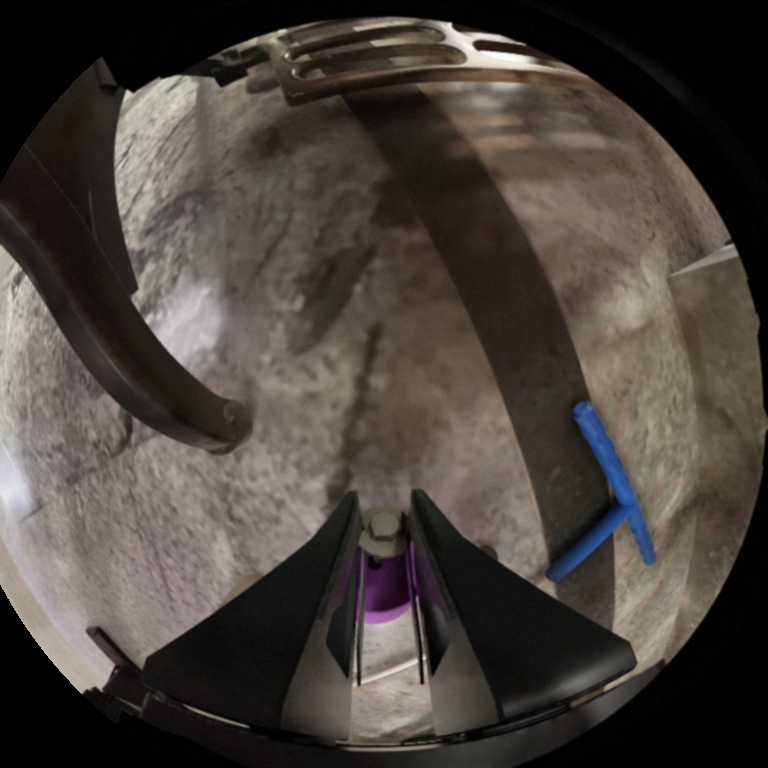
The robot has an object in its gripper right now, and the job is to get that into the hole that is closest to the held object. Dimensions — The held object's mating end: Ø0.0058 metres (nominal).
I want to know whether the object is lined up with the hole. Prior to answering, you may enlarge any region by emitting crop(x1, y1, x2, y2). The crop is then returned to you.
crop(340, 490, 440, 590)
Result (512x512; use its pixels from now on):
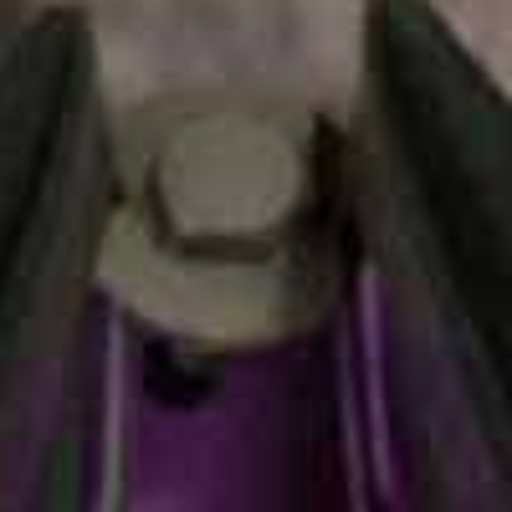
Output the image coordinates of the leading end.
(203, 343)
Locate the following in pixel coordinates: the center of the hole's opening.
(178, 368)
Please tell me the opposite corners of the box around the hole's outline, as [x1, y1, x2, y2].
[133, 329, 224, 408]
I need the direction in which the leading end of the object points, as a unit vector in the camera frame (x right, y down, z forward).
[-0.07, 0.84, 0.54]
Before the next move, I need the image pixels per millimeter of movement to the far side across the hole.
11.7
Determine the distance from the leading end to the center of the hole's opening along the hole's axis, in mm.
1.8 mm
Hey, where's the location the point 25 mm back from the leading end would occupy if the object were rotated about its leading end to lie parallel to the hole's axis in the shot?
(226, 191)
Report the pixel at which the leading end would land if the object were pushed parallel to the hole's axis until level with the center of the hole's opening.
(202, 352)
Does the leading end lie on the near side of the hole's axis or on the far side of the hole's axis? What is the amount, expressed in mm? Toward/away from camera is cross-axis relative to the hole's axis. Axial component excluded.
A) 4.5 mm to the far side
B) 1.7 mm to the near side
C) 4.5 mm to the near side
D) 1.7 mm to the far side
D
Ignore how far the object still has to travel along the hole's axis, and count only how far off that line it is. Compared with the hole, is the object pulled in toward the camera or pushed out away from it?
Pushed out
